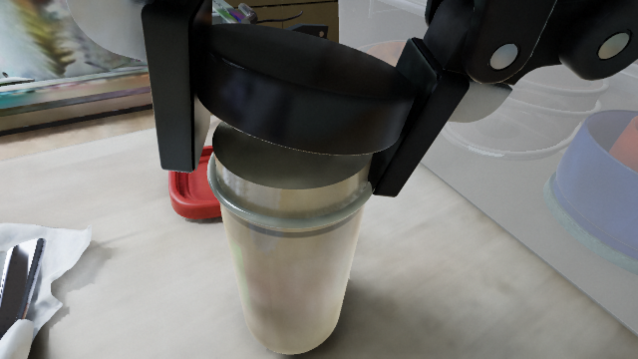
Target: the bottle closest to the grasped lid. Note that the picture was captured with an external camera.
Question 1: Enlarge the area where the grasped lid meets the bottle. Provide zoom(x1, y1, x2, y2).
zoom(160, 0, 470, 310)
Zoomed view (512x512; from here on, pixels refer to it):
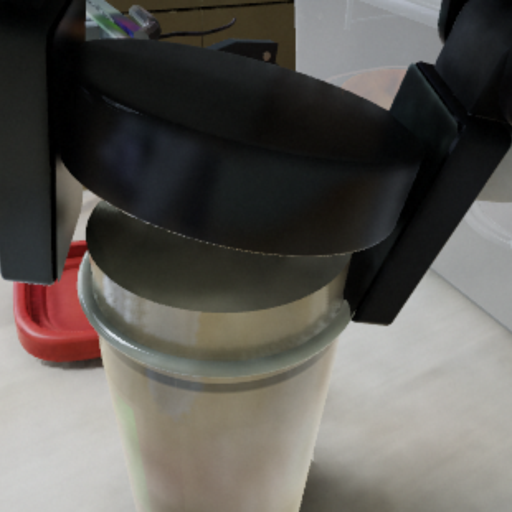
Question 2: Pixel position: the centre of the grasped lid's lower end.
[236, 168]
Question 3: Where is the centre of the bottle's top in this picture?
[222, 222]
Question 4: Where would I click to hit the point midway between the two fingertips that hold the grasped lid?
[210, 273]
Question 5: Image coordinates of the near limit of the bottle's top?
[219, 313]
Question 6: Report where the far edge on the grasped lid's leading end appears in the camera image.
[233, 119]
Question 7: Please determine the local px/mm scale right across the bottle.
5.9
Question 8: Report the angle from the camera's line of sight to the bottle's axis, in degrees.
57
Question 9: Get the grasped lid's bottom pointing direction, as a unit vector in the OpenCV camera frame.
[-0.24, 0.80, 0.55]
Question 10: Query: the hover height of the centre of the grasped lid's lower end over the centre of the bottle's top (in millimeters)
12.0
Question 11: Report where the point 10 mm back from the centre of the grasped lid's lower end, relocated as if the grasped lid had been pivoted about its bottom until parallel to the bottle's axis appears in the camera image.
[238, 101]
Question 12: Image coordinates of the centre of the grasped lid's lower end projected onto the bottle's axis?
[223, 157]
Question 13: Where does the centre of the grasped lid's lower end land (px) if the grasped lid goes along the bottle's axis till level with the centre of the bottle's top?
[234, 234]
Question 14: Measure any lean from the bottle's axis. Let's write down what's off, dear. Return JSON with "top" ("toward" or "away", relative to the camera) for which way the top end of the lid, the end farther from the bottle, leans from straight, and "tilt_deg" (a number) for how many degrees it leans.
{"top": "away", "tilt_deg": 7}
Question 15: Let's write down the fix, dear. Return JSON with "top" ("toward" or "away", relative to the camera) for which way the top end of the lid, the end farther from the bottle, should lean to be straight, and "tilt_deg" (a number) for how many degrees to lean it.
{"top": "toward", "tilt_deg": 7}
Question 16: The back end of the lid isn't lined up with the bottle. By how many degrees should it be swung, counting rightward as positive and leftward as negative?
-10°
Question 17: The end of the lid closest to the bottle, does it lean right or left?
It leans left.
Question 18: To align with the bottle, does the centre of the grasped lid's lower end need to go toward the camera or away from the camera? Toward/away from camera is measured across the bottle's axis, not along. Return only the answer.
away
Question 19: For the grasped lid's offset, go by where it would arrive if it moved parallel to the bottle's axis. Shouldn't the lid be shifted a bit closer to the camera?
No
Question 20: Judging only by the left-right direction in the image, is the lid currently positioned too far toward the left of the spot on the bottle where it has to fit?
No
